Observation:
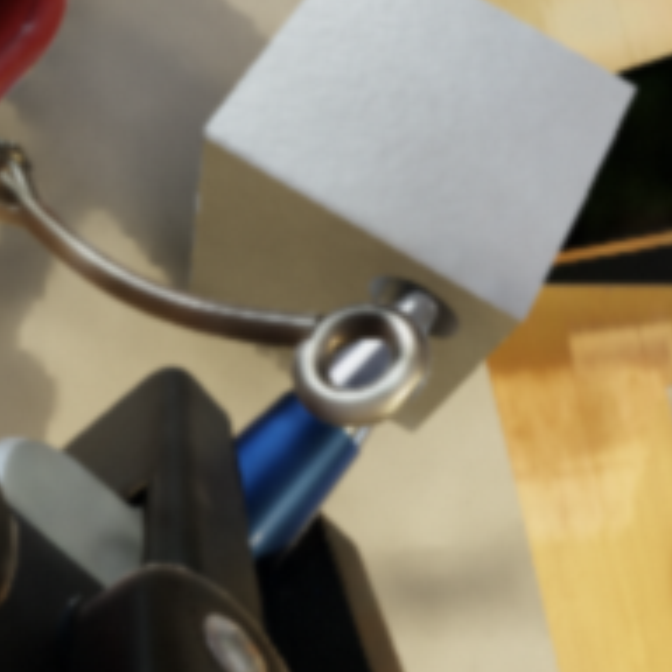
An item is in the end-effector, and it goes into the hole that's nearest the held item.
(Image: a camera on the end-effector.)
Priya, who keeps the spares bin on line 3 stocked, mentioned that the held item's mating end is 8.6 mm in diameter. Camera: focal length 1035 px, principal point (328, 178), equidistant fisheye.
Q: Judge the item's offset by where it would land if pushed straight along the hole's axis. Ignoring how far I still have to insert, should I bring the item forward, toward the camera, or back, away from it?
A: I should bring it back.
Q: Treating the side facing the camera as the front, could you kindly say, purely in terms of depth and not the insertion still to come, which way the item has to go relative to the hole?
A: Toward the back
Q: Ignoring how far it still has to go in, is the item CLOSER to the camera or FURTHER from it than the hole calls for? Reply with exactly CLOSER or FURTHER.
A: CLOSER
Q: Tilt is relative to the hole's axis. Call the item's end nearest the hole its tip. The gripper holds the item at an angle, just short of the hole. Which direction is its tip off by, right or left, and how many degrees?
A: Right, 10 degrees
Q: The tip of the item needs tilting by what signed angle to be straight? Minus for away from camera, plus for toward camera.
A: -3°
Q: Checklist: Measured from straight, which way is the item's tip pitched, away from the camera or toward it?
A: The tip is pitched 3° toward the camera.
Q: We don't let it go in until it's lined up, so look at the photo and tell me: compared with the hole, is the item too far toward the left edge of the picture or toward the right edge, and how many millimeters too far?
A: Toward the right edge, 0.7 mm
